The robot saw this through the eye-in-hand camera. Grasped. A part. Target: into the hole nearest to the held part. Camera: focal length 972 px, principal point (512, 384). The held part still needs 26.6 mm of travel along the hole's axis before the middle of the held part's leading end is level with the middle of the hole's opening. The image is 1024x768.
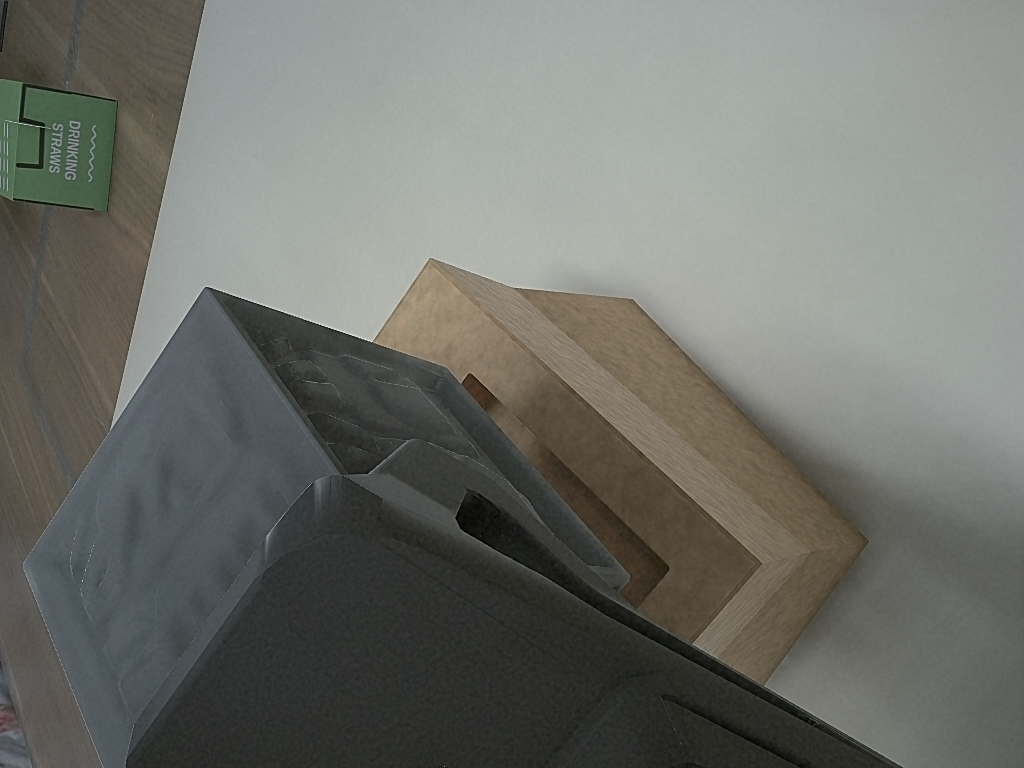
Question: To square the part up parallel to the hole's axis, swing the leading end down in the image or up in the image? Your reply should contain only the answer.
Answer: up
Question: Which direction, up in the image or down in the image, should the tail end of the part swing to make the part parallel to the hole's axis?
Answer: down
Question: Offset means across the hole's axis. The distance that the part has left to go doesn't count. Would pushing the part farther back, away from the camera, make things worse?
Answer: No
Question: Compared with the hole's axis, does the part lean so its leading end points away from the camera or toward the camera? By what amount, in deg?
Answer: toward, 4.3°
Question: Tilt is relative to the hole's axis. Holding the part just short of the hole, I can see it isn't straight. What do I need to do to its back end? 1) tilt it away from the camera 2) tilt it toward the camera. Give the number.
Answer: 2
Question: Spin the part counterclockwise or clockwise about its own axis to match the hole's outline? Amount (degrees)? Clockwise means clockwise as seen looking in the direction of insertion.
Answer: counterclockwise, 0.6°
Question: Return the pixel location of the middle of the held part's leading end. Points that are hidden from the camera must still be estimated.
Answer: (438, 578)
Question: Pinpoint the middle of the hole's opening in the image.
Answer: (478, 572)
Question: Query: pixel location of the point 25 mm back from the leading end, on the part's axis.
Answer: (335, 572)
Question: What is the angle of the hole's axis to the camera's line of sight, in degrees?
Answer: 32.0°
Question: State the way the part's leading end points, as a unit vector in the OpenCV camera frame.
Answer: [0.57, 0.20, 0.80]
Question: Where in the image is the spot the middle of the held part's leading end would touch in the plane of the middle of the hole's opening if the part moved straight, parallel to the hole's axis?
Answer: (514, 567)
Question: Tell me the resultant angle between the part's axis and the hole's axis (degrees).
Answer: 8.3°
